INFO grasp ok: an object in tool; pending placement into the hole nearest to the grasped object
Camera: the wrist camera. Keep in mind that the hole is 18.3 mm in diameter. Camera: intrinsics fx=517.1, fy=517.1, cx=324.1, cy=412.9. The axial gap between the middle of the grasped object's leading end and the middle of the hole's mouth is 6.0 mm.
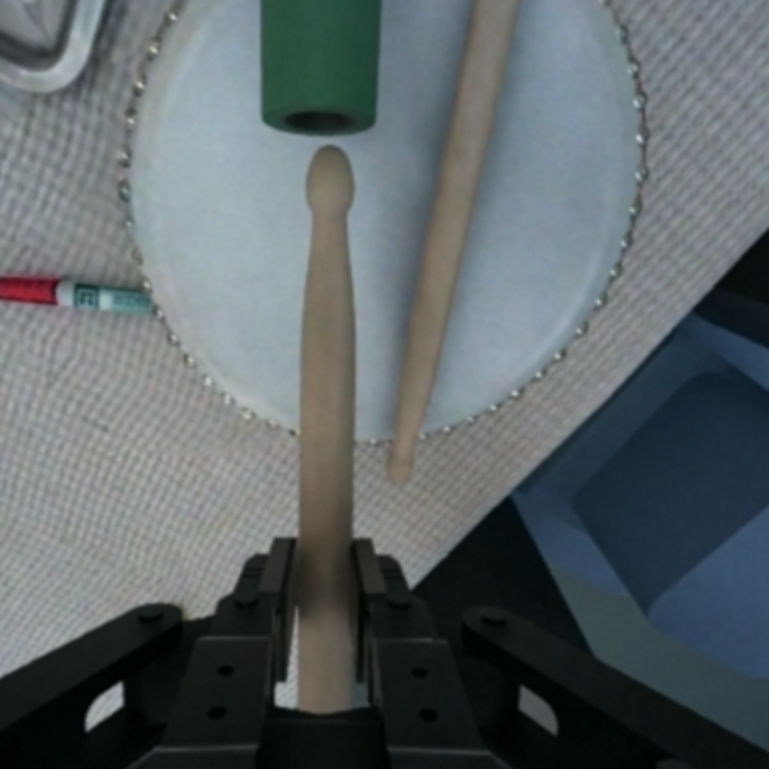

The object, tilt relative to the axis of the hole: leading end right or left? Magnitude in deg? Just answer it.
1 deg left
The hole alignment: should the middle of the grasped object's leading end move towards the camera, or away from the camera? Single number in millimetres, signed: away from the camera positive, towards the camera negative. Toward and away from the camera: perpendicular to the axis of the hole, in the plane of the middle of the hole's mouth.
0
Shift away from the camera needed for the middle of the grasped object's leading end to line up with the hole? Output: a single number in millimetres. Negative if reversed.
0
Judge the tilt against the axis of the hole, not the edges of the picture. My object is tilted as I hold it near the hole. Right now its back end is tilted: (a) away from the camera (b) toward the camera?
b
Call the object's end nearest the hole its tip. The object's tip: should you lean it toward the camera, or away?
toward
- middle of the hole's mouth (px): x=318, y=122
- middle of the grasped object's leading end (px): x=330, y=147
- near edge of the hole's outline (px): x=318, y=111
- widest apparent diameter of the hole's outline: 68 px
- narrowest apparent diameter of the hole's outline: 19 px
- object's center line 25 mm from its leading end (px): x=329, y=241
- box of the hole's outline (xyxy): [284, 111, 352, 130]
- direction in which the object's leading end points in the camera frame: [0.01, -1.00, -0.06]
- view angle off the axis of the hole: 76 deg
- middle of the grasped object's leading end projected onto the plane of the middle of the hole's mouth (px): x=330, y=122
